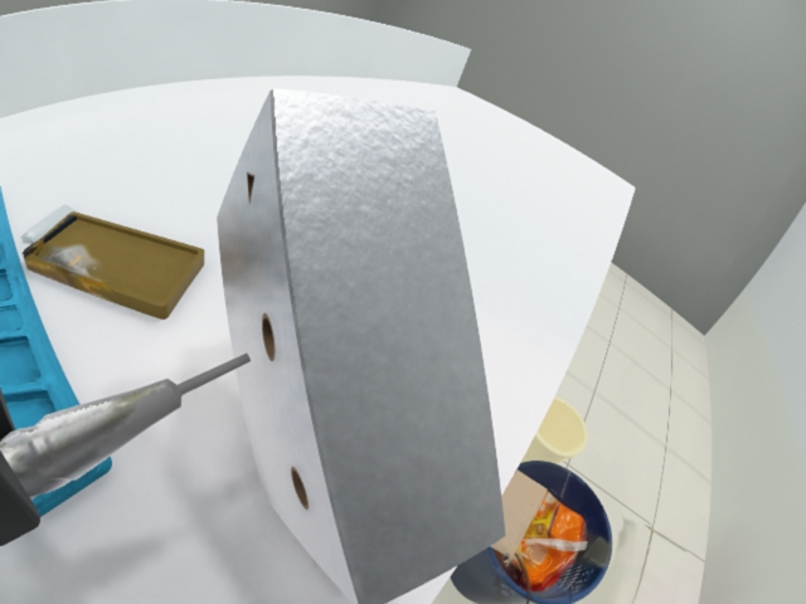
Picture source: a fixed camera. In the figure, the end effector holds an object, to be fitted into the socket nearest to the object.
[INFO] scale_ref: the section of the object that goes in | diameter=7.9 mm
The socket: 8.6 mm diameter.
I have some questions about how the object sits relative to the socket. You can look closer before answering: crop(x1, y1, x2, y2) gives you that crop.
crop(120, 280, 330, 490)
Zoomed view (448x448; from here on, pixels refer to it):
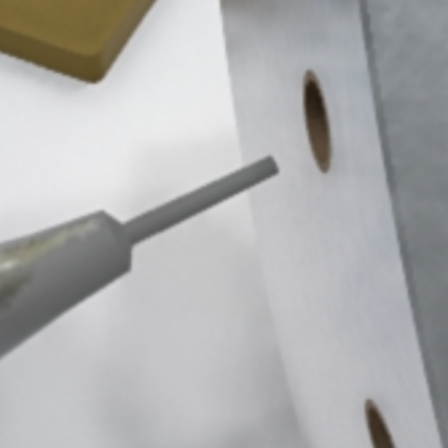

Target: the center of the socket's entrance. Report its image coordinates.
[316, 121]

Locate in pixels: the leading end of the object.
[274, 164]

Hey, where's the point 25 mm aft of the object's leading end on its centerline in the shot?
[52, 271]

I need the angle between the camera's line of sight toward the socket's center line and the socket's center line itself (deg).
77 degrees

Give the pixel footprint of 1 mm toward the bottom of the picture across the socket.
10.0

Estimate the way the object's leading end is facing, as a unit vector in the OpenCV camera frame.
[0.74, -0.36, 0.57]

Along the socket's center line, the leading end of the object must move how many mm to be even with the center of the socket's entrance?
4.9 mm

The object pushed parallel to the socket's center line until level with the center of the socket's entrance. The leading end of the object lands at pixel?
[320, 156]

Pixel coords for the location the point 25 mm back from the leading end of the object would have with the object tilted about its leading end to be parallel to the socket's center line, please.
[31, 203]

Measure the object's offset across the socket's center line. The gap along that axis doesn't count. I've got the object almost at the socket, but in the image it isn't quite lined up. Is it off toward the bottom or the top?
bottom

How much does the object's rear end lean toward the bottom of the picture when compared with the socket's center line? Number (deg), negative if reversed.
15

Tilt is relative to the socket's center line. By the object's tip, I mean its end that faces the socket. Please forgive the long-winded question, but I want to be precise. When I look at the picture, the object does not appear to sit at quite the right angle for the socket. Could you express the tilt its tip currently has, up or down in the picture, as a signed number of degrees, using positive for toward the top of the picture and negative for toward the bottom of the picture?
+15°
